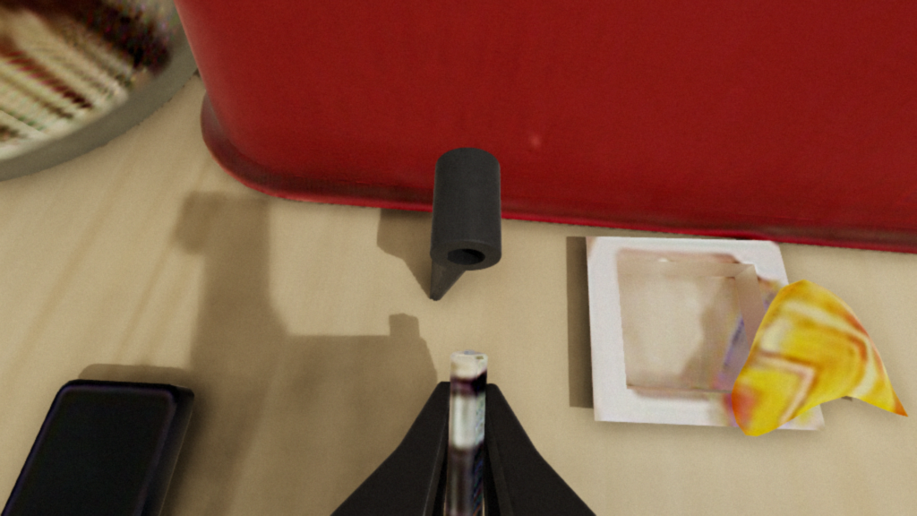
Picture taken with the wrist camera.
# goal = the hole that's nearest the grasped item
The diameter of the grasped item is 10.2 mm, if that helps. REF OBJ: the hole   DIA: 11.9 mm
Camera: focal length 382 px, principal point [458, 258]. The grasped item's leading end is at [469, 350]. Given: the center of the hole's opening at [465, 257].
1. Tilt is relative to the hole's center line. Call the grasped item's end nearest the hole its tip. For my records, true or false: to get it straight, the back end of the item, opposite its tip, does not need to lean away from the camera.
True

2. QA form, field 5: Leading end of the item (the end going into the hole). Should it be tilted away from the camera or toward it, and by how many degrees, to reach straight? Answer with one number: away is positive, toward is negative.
20.2°

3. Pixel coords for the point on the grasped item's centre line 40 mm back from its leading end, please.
[464, 501]

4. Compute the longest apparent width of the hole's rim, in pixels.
39 px

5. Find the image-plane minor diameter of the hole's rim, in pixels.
16 px

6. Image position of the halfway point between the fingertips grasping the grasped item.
[467, 399]

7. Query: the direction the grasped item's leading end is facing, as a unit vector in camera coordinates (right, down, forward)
[0.04, -1.00, 0.07]

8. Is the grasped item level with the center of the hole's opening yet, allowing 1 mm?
no

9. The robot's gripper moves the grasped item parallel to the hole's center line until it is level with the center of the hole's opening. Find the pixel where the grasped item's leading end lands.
[470, 256]

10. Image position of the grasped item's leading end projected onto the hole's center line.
[463, 350]
